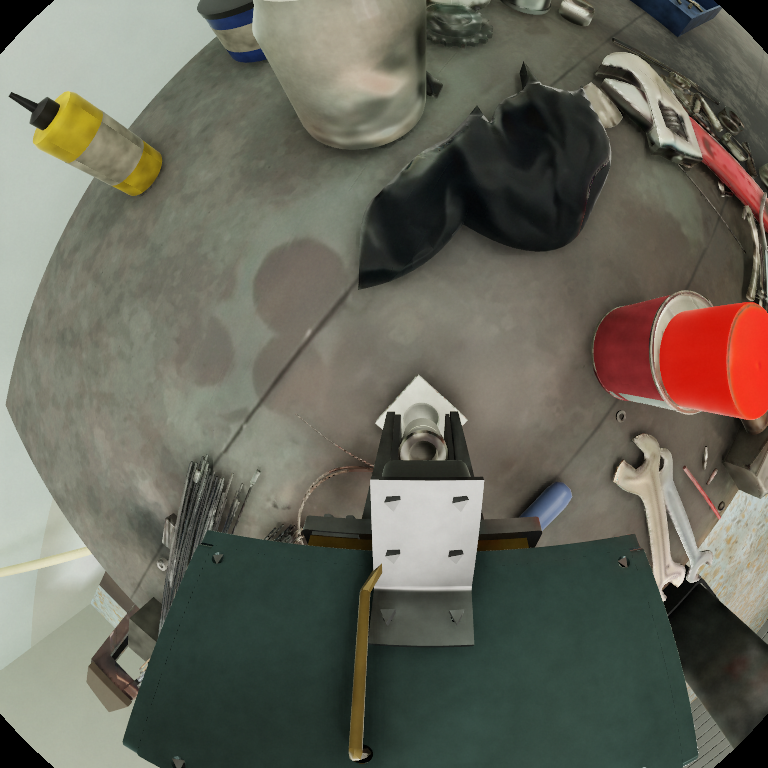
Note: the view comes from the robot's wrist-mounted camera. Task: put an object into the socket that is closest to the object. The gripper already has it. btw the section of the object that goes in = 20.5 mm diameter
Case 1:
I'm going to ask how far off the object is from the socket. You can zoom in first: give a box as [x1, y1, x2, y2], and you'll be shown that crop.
[380, 380, 480, 480]
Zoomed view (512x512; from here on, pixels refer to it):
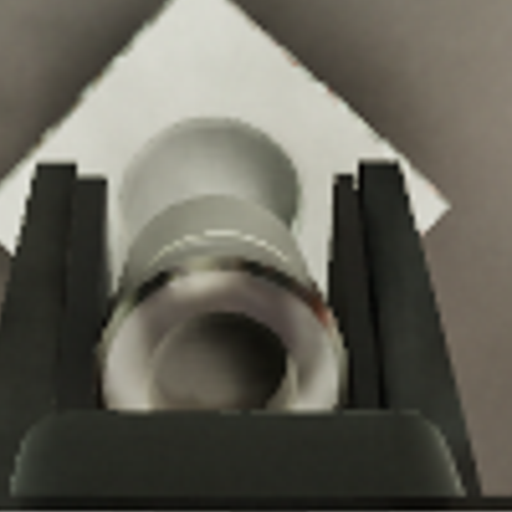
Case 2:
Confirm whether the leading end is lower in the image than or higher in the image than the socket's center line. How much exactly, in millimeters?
Lower, 3.4 mm
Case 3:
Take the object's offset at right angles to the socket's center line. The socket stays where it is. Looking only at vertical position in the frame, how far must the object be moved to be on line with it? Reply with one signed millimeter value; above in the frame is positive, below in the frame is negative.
+3.4 mm
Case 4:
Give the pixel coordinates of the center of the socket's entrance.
[210, 208]
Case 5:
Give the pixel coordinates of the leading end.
[214, 287]
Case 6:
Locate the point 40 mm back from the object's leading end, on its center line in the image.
[223, 371]
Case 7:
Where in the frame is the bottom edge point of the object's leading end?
[213, 379]
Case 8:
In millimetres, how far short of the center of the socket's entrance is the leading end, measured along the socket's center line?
Can't tell exactly when looking along the axis: about 19 to 43 mm. A look from the side would settle it.
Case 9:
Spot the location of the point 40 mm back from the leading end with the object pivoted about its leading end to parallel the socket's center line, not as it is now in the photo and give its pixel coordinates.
[221, 386]
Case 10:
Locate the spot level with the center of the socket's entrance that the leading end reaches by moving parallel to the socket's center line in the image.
[211, 235]
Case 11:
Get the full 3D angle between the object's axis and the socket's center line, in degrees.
2°
